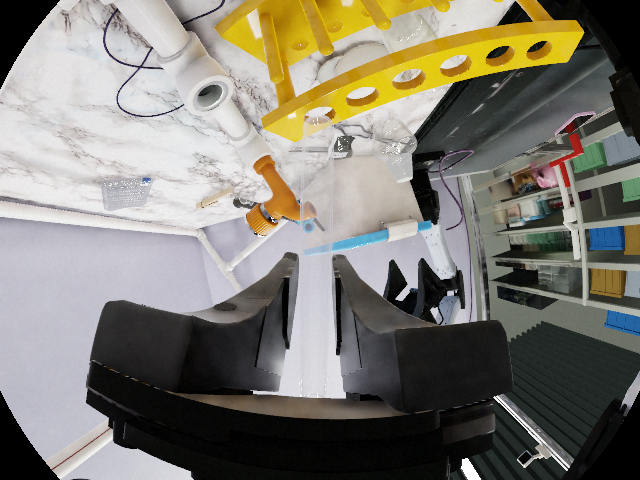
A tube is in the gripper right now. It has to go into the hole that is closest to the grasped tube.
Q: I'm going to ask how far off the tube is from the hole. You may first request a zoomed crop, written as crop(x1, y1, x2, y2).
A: crop(240, 40, 400, 200)
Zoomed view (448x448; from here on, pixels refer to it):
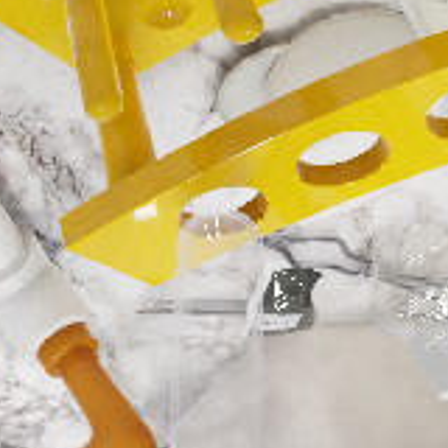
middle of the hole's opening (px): [223, 213]
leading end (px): [220, 211]
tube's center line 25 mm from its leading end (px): [218, 312]
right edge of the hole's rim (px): [268, 202]
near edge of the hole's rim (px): [217, 190]
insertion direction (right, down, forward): [-0.21, -0.98, 0.04]
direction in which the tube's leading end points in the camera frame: [0.02, -1.00, -0.07]
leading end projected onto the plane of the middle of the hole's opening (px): [216, 195]

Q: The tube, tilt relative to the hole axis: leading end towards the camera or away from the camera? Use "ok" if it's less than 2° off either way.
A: towards

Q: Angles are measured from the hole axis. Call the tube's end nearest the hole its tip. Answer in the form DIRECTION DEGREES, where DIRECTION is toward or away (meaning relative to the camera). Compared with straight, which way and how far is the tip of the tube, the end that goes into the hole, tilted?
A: toward 4.5

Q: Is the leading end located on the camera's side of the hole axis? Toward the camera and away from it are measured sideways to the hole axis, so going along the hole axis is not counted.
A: yes
